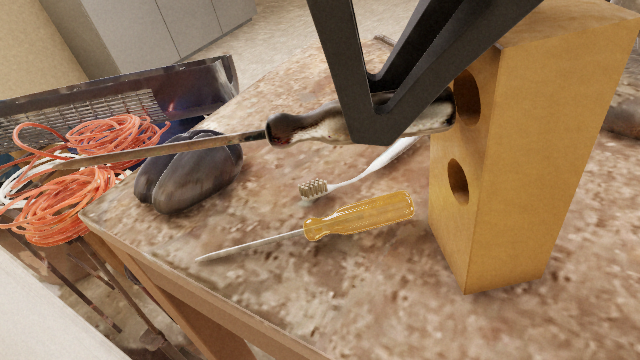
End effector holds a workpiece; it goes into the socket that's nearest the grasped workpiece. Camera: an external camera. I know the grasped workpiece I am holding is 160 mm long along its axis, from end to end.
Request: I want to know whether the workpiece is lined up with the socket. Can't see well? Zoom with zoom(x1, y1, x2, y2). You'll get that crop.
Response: zoom(310, 10, 550, 250)
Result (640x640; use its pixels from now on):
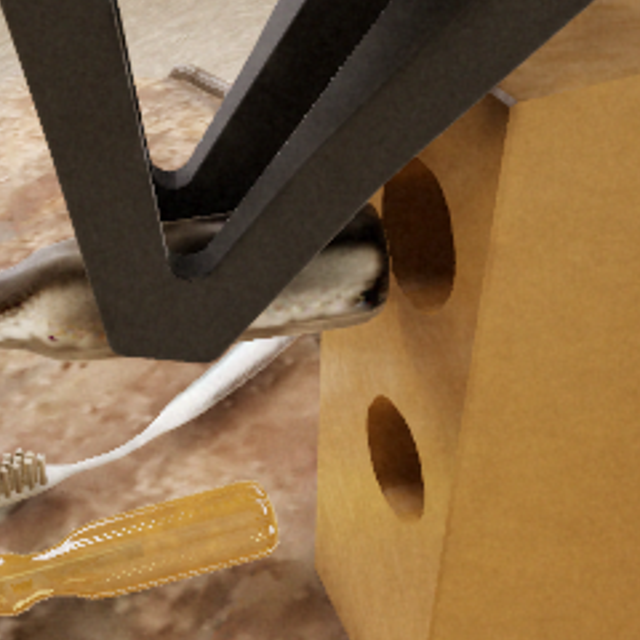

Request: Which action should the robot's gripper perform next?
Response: Swing the workpiece's back end 4° down in the image and 6° closer to the camera, pivoting on its leading end. Move the workpiece 2 mm up in the image and 6 mm closer to the camera. Then push it straight in.
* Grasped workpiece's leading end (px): (384, 257)
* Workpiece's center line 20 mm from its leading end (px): (235, 279)
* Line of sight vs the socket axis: 67°
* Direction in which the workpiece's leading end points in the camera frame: [0.99, -0.13, -0.11]
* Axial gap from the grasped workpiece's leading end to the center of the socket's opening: 2 mm
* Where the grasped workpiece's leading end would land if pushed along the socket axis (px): (400, 253)
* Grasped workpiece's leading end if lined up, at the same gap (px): (398, 240)
